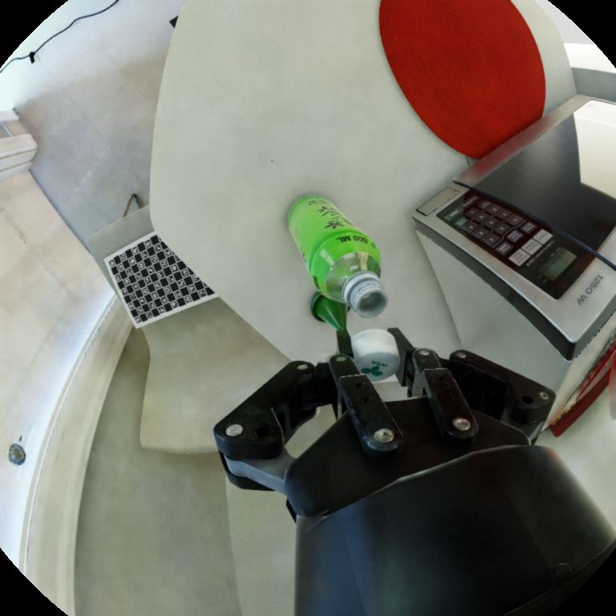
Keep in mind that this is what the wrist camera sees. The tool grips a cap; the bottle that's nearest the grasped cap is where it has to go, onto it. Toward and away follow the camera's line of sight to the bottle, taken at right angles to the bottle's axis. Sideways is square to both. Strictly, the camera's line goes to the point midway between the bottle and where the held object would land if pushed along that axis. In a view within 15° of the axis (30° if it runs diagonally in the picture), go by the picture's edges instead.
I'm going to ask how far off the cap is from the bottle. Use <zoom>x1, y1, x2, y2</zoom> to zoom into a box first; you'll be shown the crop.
<zoom>280, 250, 410, 380</zoom>
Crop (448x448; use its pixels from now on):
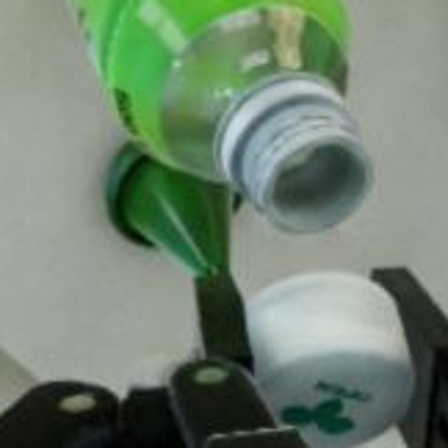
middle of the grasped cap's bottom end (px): (314, 328)
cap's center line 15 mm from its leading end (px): (327, 396)
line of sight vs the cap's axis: 49°
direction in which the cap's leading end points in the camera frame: [0.01, -0.64, 0.76]

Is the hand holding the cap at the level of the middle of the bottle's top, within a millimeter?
no
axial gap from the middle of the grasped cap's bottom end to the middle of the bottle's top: 37.0 mm
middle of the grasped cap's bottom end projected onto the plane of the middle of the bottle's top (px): (246, 203)

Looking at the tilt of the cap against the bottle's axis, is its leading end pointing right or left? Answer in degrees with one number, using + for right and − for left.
13

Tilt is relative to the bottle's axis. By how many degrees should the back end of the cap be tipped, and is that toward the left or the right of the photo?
13°, toward the right.
